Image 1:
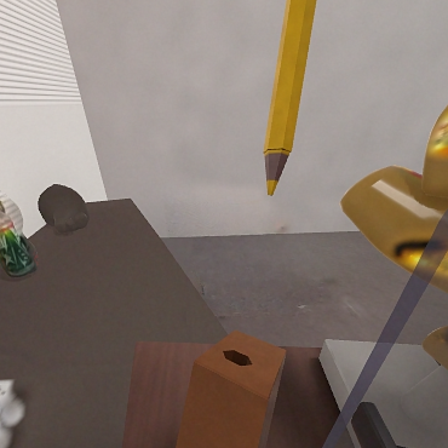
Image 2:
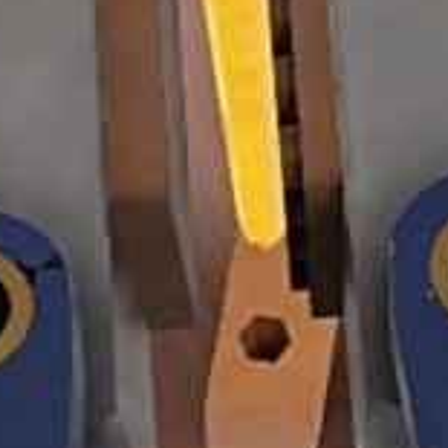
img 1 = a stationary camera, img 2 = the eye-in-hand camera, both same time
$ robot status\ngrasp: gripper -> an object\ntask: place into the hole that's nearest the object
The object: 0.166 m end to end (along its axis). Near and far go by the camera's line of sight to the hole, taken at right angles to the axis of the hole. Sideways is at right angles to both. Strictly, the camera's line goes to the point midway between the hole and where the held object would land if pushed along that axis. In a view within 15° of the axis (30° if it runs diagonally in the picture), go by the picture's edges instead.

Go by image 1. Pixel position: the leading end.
[270, 195]
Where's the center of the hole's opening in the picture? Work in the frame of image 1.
[237, 357]
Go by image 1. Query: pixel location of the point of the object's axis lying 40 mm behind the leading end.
[293, 45]
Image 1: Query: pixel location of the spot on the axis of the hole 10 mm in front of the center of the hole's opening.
[244, 325]
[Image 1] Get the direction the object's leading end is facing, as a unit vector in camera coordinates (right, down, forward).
[-0.12, 0.99, 0.10]
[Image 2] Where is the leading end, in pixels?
[267, 245]
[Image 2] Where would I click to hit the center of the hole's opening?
[264, 338]
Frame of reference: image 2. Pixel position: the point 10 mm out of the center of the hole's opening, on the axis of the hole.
[265, 318]
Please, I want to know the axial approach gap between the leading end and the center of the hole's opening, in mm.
49.4 mm
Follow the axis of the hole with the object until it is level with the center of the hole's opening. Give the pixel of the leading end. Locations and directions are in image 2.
[262, 357]
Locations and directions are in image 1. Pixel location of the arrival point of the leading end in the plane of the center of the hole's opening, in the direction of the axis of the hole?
[234, 361]
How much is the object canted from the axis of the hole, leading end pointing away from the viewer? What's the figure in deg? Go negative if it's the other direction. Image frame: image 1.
6
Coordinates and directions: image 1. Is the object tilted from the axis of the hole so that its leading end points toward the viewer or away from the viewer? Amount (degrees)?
away, 6°
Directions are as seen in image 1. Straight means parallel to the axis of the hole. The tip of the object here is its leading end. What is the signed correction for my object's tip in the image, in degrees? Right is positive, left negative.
-3°
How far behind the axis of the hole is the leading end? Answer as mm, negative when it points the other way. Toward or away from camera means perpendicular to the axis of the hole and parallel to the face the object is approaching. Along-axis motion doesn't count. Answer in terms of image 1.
-3.3
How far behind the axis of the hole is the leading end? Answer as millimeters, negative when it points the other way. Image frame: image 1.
-3.3
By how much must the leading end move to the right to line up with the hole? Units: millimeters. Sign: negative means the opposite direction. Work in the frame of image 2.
0.3
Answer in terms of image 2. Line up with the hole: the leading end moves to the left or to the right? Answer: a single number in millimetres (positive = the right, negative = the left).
0.3
